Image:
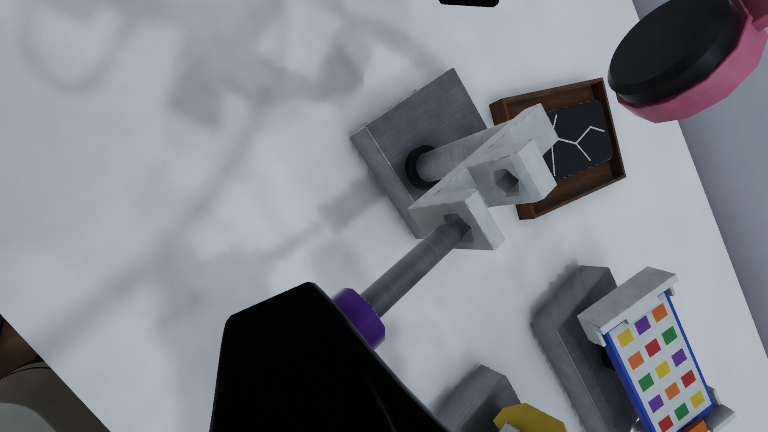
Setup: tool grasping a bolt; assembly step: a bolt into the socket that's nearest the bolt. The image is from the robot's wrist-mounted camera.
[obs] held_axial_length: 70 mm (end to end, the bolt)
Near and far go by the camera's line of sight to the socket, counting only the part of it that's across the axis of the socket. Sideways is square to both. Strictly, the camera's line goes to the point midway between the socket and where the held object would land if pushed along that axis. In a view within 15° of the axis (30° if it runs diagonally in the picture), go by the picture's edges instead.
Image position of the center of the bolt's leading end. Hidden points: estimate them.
(453, 230)

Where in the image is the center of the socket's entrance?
(457, 227)

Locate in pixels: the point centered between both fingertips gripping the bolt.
(298, 336)

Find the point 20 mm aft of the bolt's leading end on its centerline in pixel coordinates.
(410, 269)

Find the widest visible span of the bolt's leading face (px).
22

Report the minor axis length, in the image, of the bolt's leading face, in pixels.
13

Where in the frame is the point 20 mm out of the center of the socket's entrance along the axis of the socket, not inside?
(414, 268)

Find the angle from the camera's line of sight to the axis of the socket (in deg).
59.4

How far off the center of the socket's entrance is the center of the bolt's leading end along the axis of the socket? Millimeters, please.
1.9 mm

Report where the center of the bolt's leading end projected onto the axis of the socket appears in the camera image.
(454, 230)

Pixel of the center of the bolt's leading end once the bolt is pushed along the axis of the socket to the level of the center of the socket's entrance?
(457, 226)

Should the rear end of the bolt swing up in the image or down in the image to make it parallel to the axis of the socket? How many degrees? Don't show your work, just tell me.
1.0° down

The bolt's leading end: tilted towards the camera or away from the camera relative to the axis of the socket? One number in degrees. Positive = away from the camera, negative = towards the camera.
5.7

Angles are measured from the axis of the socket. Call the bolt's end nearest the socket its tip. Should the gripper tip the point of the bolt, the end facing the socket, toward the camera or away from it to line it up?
Toward the camera
